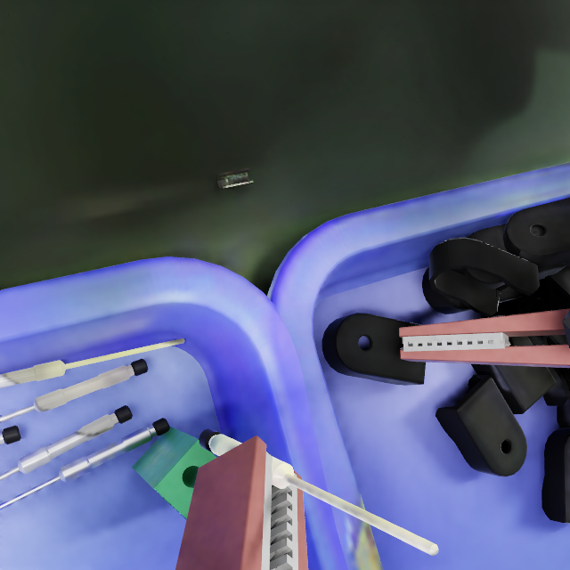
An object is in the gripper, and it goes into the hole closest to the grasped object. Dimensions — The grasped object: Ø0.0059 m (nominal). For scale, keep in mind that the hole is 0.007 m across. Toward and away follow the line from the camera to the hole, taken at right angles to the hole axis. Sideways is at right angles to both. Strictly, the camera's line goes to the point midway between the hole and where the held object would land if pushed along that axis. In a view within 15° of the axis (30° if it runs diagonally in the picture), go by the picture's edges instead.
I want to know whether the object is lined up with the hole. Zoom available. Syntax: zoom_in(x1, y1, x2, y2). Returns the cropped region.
zoom_in(80, 320, 270, 510)
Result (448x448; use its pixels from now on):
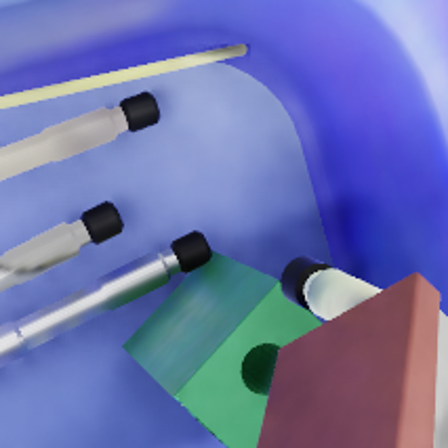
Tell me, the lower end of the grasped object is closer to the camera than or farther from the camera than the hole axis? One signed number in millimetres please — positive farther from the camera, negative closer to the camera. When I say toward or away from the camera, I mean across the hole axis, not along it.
-10.0
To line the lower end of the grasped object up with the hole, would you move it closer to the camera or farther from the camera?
farther
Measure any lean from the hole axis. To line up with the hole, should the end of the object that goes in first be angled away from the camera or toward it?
away
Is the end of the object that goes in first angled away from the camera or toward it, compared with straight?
toward
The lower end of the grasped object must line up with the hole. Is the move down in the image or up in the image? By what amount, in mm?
down, 12.0 mm
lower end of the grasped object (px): (299, 278)
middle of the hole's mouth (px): (265, 368)
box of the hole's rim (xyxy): [241, 343, 289, 394]
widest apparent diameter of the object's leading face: 49 px
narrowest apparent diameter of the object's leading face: 41 px
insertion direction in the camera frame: [-0.39, 0.11, 0.91]
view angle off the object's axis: 29.1°
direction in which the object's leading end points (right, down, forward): [-0.54, 0.00, 0.84]
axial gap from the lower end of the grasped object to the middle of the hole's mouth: 25.5 mm
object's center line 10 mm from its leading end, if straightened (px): (322, 288)
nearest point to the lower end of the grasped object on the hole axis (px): (317, 404)
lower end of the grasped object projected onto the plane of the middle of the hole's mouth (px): (250, 257)
